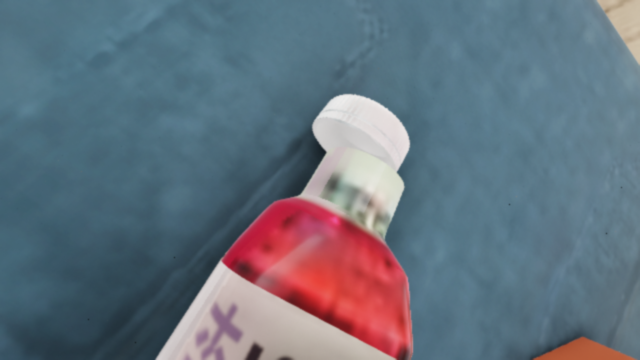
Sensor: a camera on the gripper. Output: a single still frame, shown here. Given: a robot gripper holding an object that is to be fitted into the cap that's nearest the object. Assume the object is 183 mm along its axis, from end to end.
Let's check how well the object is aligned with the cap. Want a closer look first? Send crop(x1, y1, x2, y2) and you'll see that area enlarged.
crop(160, 0, 520, 360)
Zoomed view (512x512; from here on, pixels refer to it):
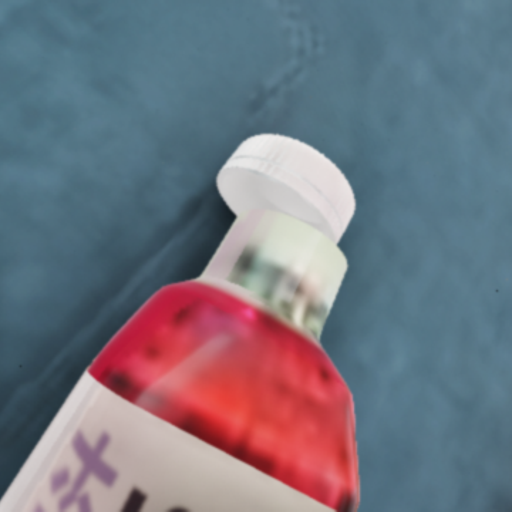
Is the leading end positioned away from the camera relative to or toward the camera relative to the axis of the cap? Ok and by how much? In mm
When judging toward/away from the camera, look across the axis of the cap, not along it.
toward, 1 mm
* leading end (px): (289, 245)
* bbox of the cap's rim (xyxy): [222, 171, 328, 251]
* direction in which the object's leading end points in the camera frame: [0.48, -0.83, 0.27]
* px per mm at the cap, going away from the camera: 1.4
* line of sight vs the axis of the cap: 67°
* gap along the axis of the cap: 5 mm
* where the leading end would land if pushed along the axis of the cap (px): (298, 230)
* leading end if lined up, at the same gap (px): (263, 229)
